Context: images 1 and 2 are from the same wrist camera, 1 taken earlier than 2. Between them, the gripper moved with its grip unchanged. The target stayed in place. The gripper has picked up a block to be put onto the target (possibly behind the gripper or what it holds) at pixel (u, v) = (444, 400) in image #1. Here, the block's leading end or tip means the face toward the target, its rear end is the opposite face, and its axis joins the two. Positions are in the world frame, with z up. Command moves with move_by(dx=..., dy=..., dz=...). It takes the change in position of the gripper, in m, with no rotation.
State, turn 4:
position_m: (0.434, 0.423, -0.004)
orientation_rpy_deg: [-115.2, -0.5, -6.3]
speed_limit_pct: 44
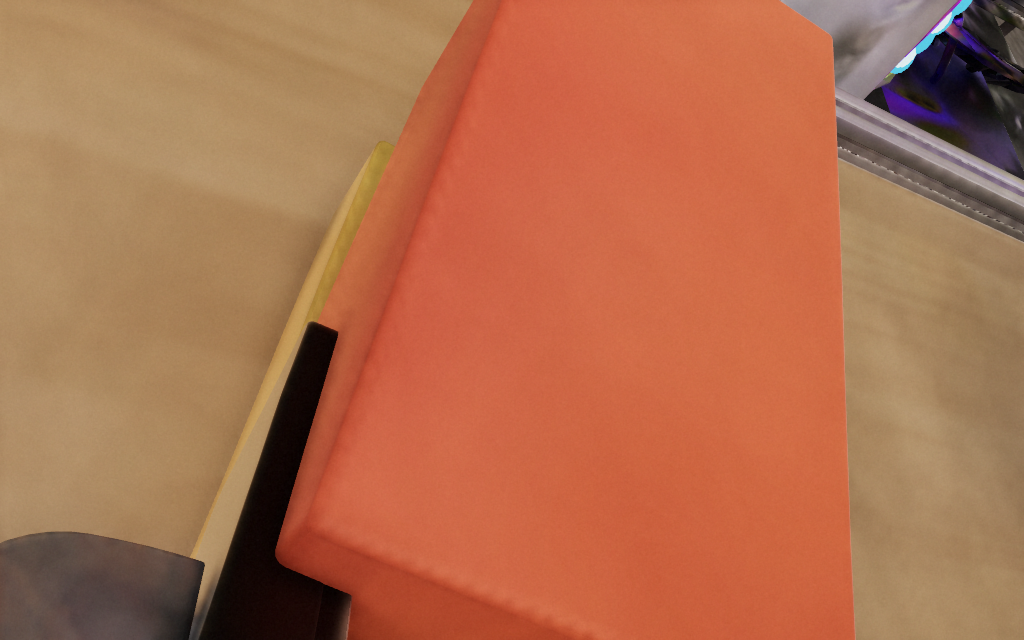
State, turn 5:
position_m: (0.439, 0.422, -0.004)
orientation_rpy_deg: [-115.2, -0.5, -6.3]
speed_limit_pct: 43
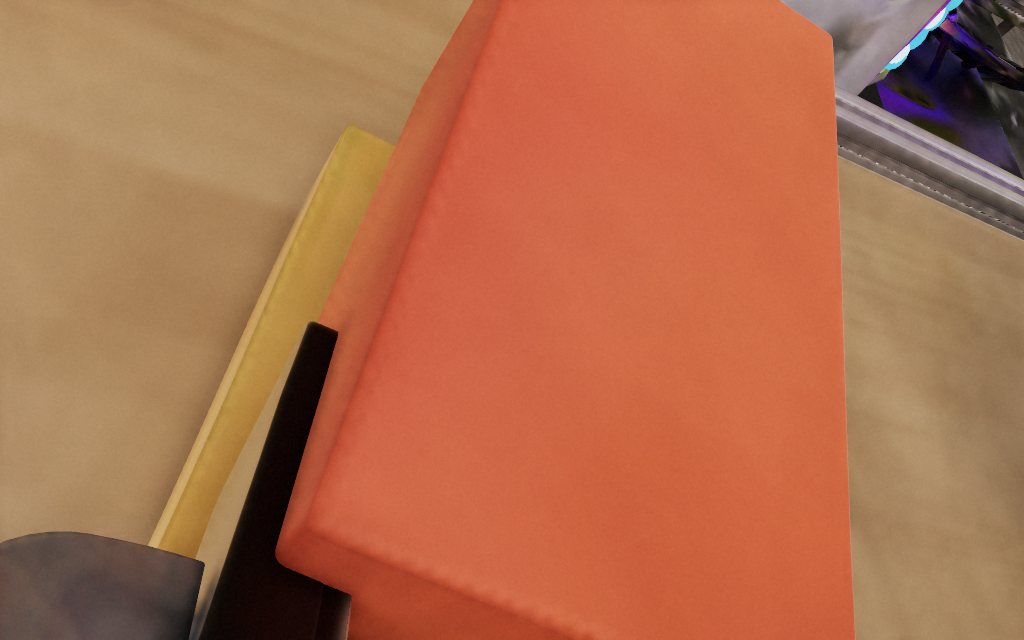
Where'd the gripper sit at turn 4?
(0.434, 0.423, -0.004)

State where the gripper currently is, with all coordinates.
(0.439, 0.422, -0.004)
